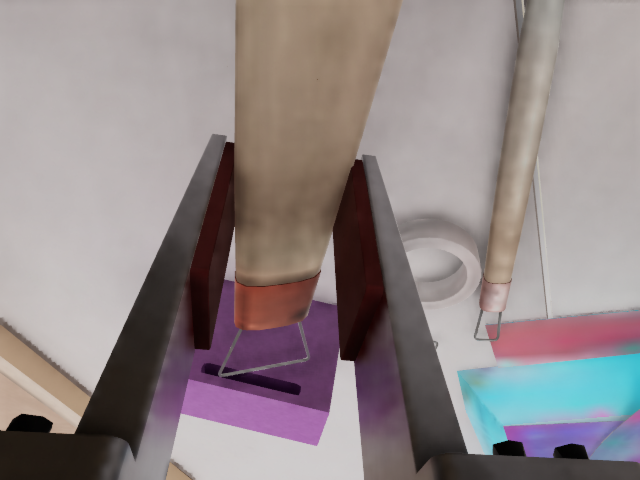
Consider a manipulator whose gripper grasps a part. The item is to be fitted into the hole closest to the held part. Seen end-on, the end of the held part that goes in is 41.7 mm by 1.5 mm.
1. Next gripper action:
Tilt the part's tail end 9° away from the viewer, pivoting on its leading end. Twist it 26° clockwise, as seen from its tail end. Move the part 5.6 mm to the left and 4.3 mm toward the viewer. Then guide it straight in.

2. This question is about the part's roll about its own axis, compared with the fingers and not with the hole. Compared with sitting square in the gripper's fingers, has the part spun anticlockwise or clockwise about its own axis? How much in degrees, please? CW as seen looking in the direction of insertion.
anticlockwise, 15°
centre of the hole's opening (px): [251, 378]
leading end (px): [265, 368]
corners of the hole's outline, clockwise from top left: [204, 361], [302, 385], [299, 396], [199, 372]
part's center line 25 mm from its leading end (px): [268, 345]
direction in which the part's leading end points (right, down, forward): [-0.16, 0.61, 0.78]
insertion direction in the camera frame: [-0.15, 0.73, 0.67]
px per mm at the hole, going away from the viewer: 2.1
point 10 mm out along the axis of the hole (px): [252, 366]
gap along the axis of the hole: 2.4 mm
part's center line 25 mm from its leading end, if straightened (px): [269, 336]
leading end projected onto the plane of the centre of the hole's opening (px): [264, 370]
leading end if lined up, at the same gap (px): [251, 375]
